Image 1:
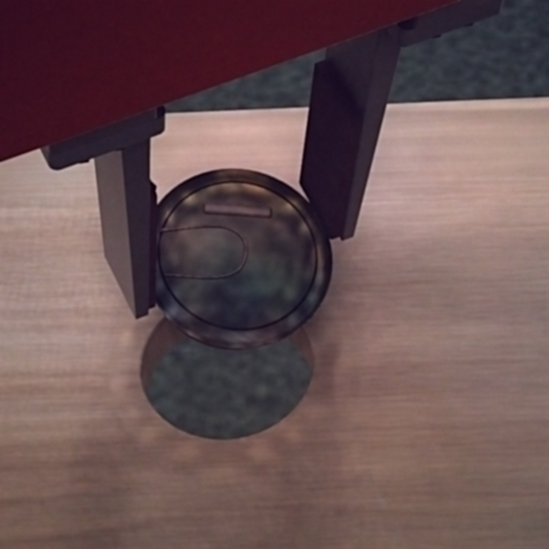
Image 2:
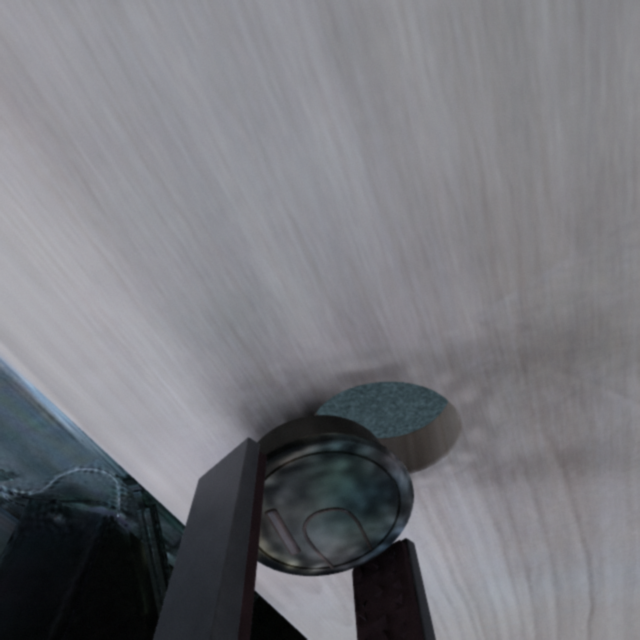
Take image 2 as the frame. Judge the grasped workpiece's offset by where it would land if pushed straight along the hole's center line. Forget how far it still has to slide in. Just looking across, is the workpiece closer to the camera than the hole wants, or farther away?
farther away
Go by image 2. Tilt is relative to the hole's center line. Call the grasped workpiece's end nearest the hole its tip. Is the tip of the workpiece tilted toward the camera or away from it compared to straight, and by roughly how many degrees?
Away from the camera, 15°
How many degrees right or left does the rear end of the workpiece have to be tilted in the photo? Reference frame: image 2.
9° left.
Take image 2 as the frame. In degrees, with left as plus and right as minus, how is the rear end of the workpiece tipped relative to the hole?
-9°
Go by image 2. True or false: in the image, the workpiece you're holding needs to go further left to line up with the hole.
False
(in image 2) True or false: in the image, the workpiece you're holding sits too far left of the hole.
True
